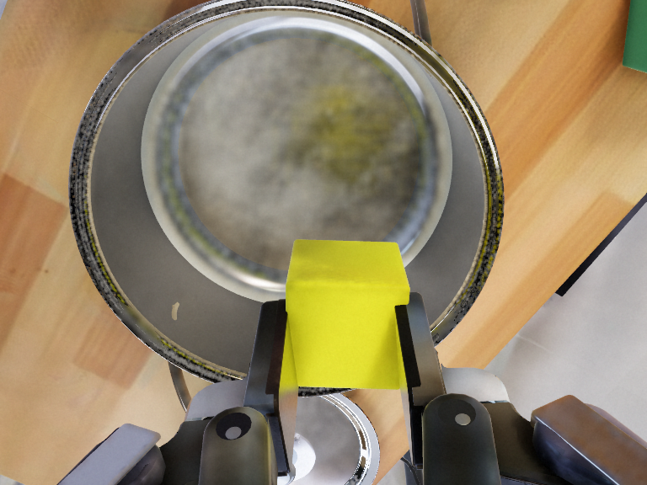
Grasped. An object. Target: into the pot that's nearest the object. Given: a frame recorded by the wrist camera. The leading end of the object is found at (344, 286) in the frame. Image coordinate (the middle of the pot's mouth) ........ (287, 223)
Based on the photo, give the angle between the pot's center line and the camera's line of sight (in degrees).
23.1 degrees
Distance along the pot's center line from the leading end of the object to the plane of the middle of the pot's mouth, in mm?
14 mm
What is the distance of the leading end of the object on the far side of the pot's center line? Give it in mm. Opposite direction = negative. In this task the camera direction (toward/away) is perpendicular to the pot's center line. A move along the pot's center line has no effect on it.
13
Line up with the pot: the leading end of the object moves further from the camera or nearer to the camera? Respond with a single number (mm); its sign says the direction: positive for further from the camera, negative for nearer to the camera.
-13
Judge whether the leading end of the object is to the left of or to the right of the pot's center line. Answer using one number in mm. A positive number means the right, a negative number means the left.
18
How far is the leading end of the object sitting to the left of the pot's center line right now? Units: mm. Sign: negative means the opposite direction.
-18
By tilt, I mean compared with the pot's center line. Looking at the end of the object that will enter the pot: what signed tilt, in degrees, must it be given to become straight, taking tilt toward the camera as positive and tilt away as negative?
3.0°
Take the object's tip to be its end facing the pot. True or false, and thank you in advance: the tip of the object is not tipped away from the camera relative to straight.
False
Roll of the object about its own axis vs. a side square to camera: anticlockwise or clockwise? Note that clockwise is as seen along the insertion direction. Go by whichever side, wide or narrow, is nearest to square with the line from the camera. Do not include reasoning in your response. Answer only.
clockwise
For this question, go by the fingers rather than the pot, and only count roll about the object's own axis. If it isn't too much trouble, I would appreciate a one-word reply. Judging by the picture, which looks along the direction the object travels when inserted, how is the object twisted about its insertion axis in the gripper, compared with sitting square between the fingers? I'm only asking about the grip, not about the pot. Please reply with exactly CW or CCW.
CW
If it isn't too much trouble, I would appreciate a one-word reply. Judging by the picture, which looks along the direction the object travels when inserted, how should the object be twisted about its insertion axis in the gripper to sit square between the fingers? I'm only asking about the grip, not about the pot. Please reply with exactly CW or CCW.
CCW
